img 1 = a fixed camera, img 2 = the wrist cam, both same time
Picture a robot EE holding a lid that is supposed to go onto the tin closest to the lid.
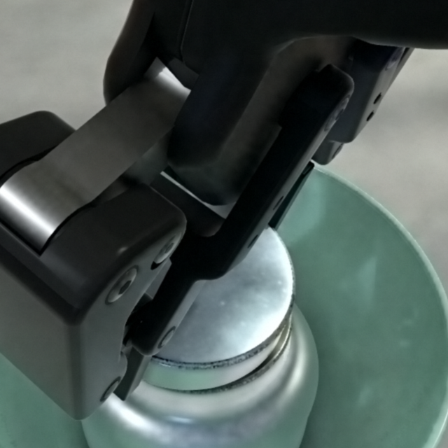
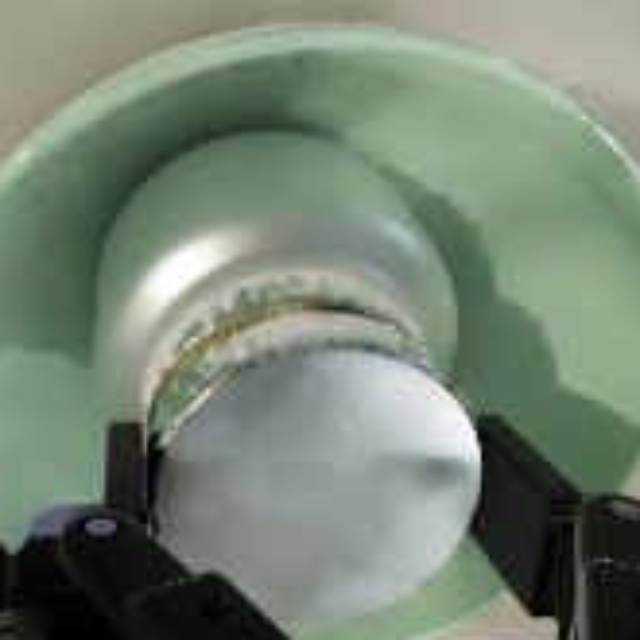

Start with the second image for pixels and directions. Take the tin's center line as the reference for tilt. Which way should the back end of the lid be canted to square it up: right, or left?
It should be canted left.
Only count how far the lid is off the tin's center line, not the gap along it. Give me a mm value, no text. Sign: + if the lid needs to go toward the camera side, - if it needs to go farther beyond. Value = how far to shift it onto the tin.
5
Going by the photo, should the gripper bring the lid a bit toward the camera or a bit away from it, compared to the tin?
A bit toward the camera, 5 mm.
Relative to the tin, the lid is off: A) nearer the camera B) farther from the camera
B
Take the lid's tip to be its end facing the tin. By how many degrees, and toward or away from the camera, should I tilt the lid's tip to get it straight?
8 degrees, toward the camera.
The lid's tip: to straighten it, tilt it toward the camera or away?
Toward, by 8°.
